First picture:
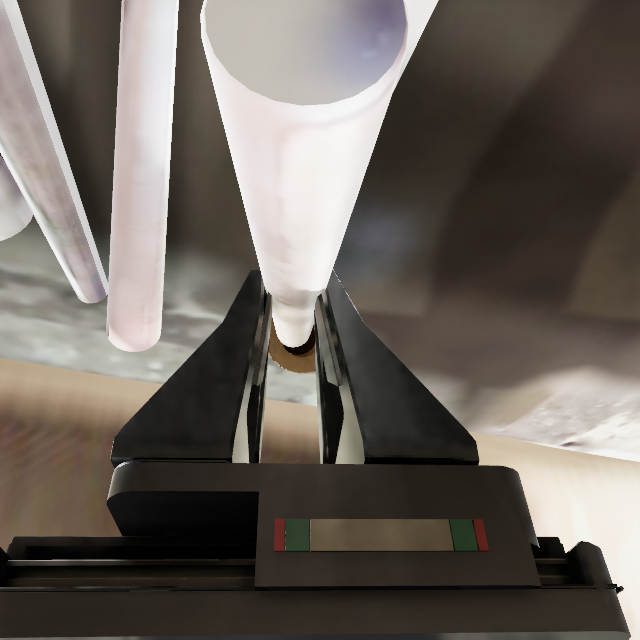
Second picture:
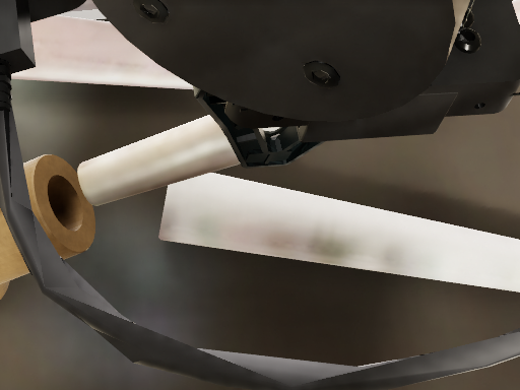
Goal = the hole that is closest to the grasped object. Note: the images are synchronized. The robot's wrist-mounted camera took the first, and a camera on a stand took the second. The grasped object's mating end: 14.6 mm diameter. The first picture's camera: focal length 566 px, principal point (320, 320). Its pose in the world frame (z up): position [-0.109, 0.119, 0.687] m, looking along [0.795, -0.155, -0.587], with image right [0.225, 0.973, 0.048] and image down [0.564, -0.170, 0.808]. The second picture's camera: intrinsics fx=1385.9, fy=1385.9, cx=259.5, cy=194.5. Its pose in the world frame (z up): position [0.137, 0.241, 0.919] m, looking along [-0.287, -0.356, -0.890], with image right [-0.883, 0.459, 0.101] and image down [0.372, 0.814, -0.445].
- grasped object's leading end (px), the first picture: (293, 331)
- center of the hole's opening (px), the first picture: (302, 335)
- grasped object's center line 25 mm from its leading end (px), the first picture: (294, 315)
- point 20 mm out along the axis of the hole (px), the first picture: (306, 336)
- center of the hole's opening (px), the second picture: (65, 202)
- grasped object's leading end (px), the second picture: (86, 185)
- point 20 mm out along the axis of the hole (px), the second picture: (123, 179)
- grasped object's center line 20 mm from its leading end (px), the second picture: (150, 163)
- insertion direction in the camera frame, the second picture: [-0.87, 0.33, 0.38]
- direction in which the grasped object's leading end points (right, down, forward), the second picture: [-0.94, 0.31, 0.17]
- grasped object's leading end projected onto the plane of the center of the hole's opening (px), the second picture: (67, 192)
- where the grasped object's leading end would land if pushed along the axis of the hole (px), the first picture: (292, 331)
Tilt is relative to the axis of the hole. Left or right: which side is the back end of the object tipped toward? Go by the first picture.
Left
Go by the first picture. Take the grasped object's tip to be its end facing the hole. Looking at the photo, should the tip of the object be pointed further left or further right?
It should be pointed further left.
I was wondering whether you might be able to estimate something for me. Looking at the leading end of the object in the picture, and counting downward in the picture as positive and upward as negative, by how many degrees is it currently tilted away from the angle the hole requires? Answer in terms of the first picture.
+12.2°
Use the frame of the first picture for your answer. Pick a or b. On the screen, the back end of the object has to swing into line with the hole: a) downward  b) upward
a
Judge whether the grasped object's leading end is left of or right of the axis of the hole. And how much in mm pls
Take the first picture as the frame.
left, 3.8 mm
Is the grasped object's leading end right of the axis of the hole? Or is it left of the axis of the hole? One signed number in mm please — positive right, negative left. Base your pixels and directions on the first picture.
-3.8
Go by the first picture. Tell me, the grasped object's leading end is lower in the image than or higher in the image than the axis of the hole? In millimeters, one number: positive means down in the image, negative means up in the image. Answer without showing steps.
-1.9
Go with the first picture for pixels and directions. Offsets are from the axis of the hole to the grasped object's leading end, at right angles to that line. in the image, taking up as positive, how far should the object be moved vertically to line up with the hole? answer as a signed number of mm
-1.9 mm
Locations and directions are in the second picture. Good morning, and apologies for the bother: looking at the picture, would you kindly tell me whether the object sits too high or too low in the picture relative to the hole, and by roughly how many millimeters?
Too high, by 2.4 mm
